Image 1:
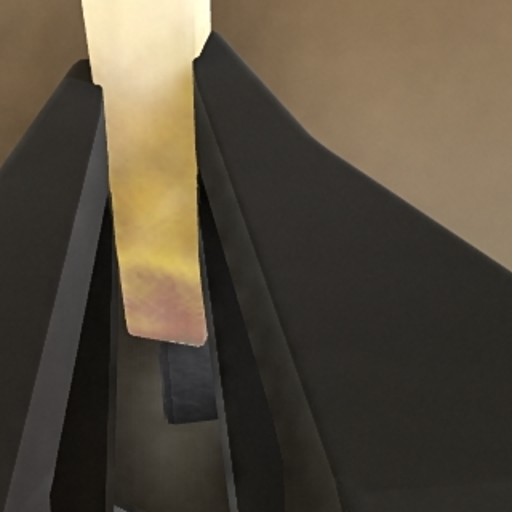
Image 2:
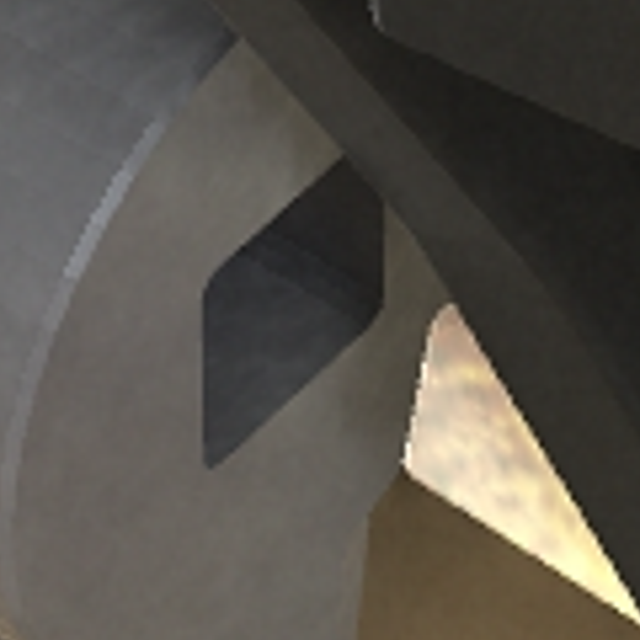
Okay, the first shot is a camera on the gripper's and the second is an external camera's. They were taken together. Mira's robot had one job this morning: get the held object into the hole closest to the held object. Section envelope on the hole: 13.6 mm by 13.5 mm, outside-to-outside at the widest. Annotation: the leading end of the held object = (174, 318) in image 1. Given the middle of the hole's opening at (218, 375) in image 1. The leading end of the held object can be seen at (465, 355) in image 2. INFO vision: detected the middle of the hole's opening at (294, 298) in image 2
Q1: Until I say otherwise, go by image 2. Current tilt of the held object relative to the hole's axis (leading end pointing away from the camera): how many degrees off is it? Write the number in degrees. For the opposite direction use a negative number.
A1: -1

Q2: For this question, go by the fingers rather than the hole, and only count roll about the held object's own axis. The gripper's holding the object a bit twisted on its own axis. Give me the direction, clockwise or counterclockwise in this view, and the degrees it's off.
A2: Clockwise, 11°

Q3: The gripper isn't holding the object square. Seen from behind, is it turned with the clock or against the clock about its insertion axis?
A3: It's turned with the clock.

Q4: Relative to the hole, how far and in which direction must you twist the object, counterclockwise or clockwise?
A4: Twist it 13° counterclockwise.

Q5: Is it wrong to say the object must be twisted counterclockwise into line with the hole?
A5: No

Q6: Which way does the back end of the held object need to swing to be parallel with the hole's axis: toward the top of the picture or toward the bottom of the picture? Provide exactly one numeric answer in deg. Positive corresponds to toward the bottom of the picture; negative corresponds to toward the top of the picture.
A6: -1

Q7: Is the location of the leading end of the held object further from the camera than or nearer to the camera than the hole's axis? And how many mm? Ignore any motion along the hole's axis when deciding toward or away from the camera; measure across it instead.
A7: Further, 5.2 mm

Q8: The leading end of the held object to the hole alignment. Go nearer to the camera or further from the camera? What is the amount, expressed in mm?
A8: Nearer, 5.2 mm
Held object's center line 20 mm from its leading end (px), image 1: (163, 175)
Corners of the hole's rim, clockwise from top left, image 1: (157, 340), (268, 329), (285, 413), (164, 425)
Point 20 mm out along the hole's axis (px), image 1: (211, 241)
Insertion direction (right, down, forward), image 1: [0.05, 0.82, 0.56]
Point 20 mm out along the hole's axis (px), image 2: (632, 497)
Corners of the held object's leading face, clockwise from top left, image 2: (427, 307), (539, 236), (503, 401), (392, 473)
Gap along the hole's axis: 6.7 mm
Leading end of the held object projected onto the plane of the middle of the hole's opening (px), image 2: (355, 290)
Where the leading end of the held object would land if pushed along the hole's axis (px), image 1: (177, 360)
